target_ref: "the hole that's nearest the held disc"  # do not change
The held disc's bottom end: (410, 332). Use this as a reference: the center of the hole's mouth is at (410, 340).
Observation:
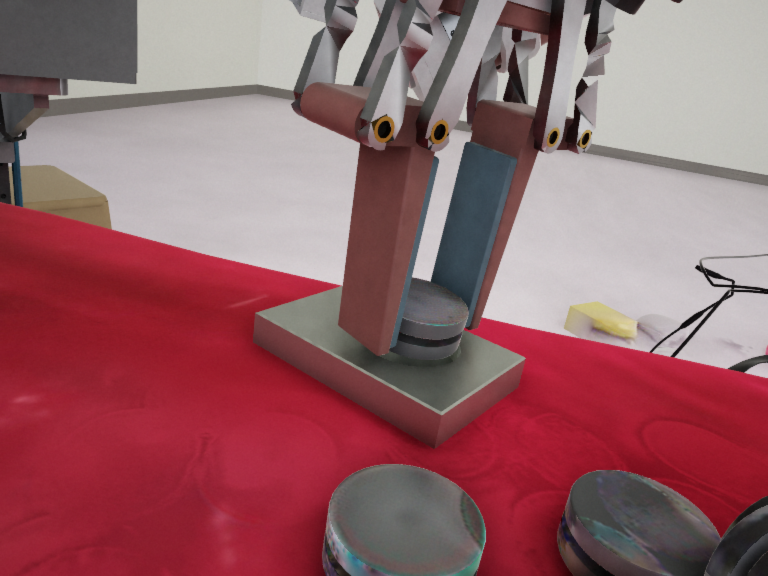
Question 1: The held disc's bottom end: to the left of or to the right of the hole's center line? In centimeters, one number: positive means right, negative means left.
-0.05
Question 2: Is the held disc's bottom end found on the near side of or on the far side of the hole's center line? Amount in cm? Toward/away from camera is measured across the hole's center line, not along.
Far side, 0.04 cm
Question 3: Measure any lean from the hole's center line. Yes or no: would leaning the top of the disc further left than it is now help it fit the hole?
yes
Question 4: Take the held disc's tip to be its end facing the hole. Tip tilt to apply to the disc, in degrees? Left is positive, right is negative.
-5°
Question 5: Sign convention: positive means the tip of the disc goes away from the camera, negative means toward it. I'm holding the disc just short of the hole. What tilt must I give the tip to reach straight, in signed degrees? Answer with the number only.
-3
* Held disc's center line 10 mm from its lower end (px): (417, 306)
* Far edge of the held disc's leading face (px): (414, 310)
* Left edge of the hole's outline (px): (360, 331)
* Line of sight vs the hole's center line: 64 degrees
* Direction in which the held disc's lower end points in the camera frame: [-0.22, 0.88, 0.43]
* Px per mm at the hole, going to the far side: 1.3
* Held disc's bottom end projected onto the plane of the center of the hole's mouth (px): (409, 340)
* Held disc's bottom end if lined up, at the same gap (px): (411, 333)
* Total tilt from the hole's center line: 6 degrees
